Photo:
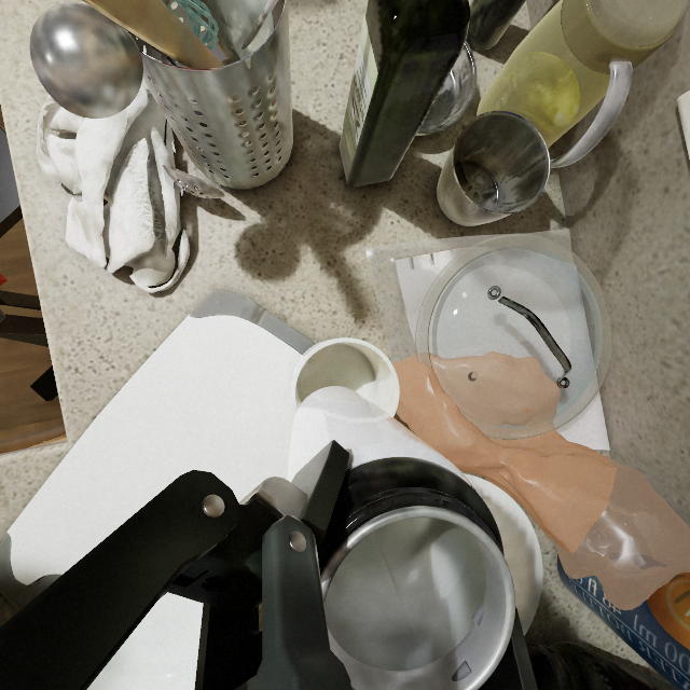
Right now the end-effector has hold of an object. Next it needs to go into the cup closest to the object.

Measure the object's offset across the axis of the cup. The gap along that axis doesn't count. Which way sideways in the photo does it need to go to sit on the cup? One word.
right
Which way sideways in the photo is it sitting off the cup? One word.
left
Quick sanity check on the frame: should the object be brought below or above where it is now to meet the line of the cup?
Above
